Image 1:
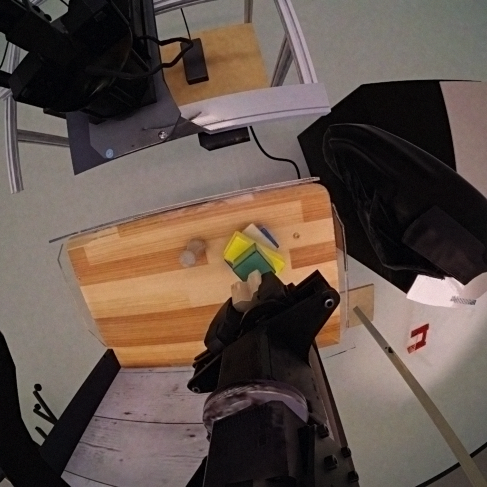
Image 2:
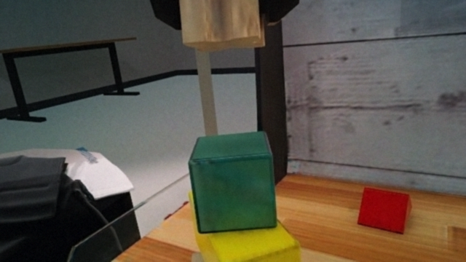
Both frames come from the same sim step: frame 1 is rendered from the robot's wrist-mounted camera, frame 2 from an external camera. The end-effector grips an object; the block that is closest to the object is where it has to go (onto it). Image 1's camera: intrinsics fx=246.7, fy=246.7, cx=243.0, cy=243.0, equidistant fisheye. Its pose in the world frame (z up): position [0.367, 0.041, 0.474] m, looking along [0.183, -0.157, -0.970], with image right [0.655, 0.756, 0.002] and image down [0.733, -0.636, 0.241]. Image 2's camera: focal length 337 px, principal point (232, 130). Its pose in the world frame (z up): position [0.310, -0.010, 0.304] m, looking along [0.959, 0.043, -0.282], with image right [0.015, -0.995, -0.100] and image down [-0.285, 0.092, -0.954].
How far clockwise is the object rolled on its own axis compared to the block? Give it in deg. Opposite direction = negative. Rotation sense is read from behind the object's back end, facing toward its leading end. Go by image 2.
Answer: +8
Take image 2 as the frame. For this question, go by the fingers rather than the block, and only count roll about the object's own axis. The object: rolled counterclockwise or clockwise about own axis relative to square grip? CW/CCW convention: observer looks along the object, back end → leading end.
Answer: clockwise
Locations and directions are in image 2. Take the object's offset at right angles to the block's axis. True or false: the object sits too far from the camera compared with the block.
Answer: False
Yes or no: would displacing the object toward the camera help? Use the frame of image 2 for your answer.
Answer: No
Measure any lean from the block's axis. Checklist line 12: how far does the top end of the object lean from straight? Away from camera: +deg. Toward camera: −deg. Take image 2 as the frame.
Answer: 10°
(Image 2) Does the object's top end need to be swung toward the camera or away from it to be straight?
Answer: The top end needs to be swung toward the camera.
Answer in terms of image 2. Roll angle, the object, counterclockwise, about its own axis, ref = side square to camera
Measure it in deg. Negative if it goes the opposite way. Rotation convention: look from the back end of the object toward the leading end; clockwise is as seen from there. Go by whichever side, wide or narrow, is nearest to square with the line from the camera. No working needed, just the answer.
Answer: -10
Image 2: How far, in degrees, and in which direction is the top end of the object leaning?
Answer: 2° to the right
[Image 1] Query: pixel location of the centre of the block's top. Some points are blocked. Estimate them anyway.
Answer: (254, 271)
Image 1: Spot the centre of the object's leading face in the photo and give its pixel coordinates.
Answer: (252, 288)
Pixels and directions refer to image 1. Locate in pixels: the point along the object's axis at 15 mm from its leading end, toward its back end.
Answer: (254, 299)
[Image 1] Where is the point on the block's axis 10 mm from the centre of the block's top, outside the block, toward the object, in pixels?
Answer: (254, 275)
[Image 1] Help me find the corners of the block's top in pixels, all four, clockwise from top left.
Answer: (231, 270), (256, 249), (276, 272), (252, 292)
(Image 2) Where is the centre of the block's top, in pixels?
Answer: (230, 143)
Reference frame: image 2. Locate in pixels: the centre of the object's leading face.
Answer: (227, 45)
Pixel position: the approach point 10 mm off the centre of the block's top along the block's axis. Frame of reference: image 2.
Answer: (227, 118)
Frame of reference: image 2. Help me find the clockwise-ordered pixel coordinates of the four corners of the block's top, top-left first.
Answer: (196, 136), (265, 129), (272, 153), (186, 161)
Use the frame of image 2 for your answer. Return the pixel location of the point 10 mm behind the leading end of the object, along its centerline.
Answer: (225, 15)
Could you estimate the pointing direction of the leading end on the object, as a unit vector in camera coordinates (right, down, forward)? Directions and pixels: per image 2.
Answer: [0.07, 0.99, 0.11]
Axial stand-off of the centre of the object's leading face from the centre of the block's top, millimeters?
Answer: 36.7 mm
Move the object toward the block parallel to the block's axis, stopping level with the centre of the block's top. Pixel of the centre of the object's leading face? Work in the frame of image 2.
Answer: (237, 145)
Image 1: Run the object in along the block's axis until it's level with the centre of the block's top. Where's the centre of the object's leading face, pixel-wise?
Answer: (250, 271)
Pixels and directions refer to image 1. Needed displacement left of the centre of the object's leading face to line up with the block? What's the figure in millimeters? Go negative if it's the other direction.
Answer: -3.4
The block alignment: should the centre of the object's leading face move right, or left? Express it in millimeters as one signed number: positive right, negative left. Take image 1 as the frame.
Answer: +3.4
